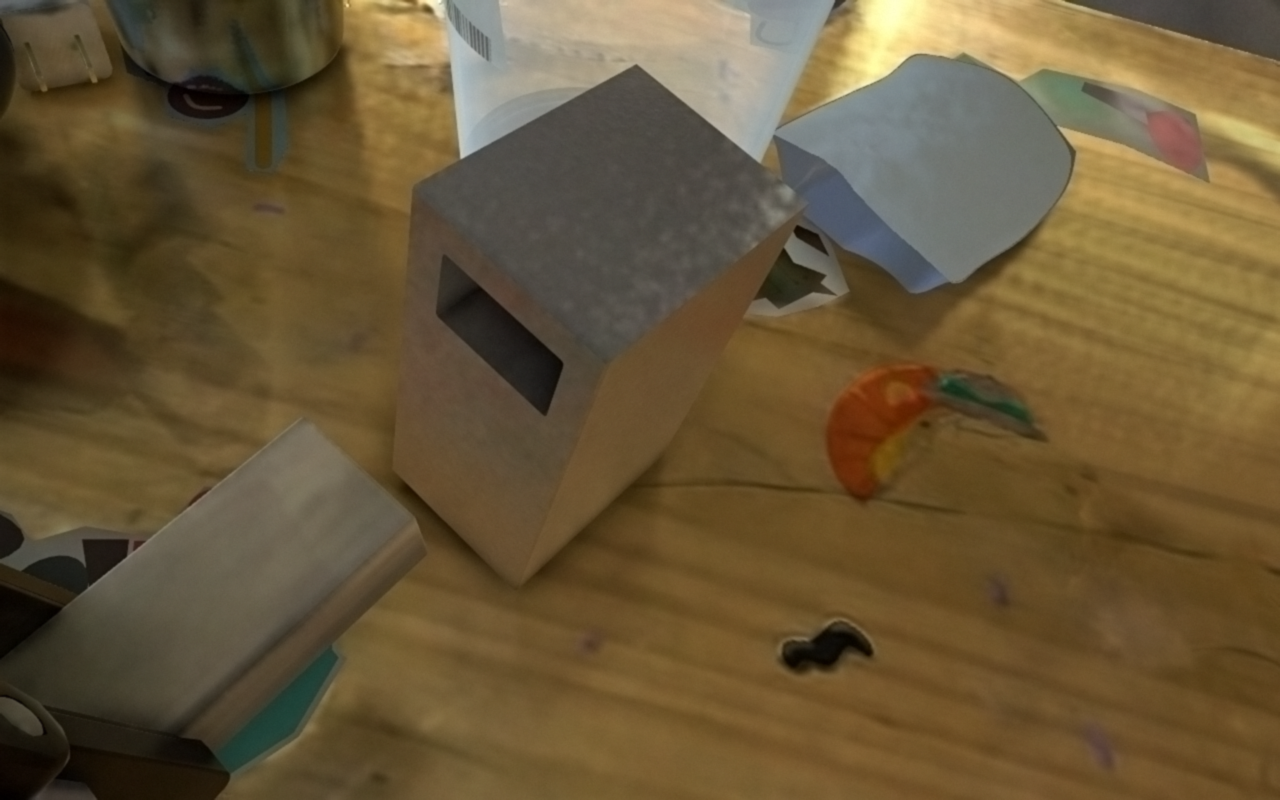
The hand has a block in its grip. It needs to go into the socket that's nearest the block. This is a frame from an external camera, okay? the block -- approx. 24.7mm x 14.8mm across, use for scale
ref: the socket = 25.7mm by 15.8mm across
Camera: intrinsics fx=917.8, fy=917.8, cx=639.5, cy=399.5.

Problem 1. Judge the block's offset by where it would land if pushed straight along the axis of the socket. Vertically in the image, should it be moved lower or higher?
Higher

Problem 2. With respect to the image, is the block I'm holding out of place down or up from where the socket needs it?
down

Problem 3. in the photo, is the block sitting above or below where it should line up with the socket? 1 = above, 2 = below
2

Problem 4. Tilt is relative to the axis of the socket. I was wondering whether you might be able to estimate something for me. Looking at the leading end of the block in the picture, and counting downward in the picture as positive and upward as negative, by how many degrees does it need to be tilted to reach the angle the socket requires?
+5°

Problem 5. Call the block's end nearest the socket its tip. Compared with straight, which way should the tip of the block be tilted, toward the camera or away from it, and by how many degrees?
Away from the camera, 8°

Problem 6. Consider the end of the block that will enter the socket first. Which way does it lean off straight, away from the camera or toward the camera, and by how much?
Toward the camera, 8°

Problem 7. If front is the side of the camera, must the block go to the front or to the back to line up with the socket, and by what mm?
To the front, 13 mm.
